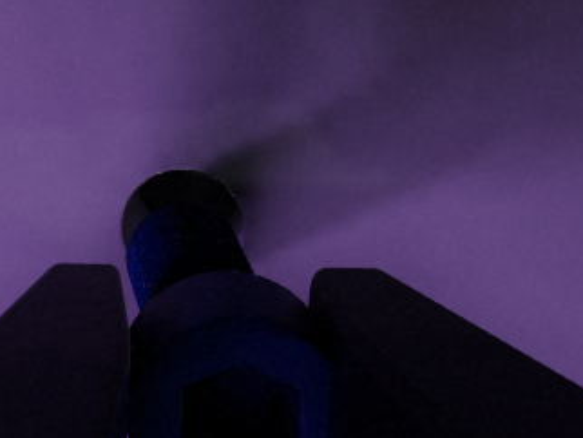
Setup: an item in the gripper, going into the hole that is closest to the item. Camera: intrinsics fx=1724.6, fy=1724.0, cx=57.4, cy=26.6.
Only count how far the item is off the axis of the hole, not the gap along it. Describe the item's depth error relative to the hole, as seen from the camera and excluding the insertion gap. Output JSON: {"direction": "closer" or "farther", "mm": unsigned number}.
{"direction": "farther", "mm": 0.7}
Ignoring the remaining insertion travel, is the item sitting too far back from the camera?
Yes.
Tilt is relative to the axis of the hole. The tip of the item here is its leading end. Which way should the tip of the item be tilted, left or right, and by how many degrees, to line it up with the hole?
Right, 7 degrees
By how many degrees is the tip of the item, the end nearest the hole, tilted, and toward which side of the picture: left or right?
7° to the left
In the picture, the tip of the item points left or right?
left
